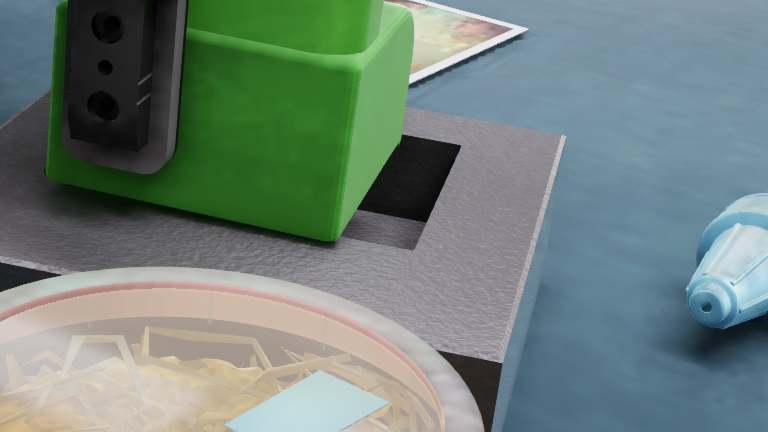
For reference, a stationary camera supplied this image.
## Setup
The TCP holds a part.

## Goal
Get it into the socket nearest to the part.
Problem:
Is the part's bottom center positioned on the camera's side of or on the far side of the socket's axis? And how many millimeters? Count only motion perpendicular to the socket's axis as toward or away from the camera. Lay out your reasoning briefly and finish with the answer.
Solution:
Bottom at (233, 161), socket at (299, 167)
Gap along the axis ≈ 1.5 mm
Pushed straight in, it lands at (232, 167)
Its miss has a component of 6.5 px towards the camera
Scale that way ≈ 1.7 px/mm
Offset = 6.5 / 1.7 = 3.8 mm
=> 3.8 mm to the camera's side

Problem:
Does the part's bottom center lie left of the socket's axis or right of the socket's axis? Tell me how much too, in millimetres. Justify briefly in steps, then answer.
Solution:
Bottom at (233, 161), socket at (299, 167)
Gap along the axis ≈ 1.5 mm
Pushed straight in, it lands at (232, 167)
Its miss has a component of 66.1 px left
Scale that way ≈ 4.49 px/mm
Offset = 66.1 / 4.49 = 14.7 mm
=> 14.7 mm left

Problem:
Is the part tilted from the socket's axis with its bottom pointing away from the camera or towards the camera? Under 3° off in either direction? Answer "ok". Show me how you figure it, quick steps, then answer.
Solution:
If it were straight, the part would be seen about 68° from end-on
It's seen about 68° from end-on
Its top leans 68 - 68 = 0°
=> ok

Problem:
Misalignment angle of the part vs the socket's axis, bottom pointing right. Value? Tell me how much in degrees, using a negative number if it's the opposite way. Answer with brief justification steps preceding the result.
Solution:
Bottom at (233, 161)
30 mm back along its center line: (247, 31)
If it were straight, that would be at (244, 31)
The difference has a component of 3.2 px right
At about 4.7 px/mm, that's 3.2 / 4.7 = 0.7 mm
Its top leans asin(0.7 / 30) = 1° that way, so its bottom points left
=> -1

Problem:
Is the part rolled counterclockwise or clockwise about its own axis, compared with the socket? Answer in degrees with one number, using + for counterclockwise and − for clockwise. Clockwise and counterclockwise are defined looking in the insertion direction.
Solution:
-1

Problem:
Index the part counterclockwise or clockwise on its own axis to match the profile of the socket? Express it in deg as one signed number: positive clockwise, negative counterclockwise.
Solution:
-1

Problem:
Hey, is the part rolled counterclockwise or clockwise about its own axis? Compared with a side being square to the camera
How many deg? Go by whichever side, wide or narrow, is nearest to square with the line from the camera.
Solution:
15° clockwise

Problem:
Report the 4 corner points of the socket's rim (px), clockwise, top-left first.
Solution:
(204, 98), (461, 145), (413, 250), (112, 192)

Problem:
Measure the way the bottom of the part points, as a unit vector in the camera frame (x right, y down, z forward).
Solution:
[-0.14, 0.91, 0.39]

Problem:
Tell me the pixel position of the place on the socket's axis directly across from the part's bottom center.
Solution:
(299, 161)

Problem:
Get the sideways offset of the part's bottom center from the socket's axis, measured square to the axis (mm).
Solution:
15.2
